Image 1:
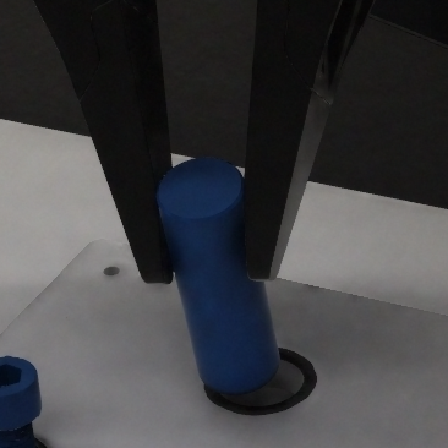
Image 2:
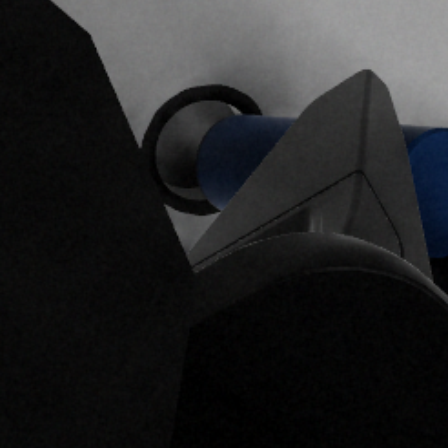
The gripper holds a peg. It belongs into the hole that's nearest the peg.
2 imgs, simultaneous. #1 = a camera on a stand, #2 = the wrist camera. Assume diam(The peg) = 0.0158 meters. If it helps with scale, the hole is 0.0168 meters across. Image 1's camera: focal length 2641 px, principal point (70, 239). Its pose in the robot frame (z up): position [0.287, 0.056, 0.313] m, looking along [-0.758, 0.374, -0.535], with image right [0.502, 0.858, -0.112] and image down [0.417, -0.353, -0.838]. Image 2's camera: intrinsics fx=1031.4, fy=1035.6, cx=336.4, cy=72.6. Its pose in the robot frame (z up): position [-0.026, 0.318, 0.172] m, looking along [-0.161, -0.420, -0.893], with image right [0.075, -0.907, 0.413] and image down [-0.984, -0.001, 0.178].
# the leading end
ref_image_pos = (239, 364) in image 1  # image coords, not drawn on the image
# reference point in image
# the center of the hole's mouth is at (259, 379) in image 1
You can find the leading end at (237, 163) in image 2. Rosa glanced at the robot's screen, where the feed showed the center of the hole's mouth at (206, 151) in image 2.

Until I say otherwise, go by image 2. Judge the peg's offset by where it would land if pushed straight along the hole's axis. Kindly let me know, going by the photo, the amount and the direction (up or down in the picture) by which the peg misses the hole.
Down, 1.2 mm
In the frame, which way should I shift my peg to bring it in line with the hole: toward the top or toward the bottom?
top
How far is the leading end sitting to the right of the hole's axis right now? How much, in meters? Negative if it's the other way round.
0.0037
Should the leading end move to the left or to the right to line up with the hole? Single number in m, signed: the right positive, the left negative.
-0.0037
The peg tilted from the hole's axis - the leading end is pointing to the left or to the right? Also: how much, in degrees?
12° left
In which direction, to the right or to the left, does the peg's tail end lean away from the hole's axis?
right
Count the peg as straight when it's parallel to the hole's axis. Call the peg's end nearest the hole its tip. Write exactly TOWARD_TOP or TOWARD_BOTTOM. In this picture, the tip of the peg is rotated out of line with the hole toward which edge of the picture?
TOWARD_BOTTOM
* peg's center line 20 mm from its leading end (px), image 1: (223, 296)
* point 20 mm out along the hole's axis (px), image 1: (251, 293)
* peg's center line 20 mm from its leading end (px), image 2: (308, 173)
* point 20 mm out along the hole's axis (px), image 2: (247, 185)
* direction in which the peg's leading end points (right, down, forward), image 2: [-0.59, 0.00, 0.81]
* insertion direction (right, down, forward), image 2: [-0.41, -0.18, 0.89]
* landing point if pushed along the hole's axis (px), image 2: (228, 155)
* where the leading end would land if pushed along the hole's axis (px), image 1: (241, 385)
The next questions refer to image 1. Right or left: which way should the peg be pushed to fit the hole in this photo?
It should be pushed to the right.
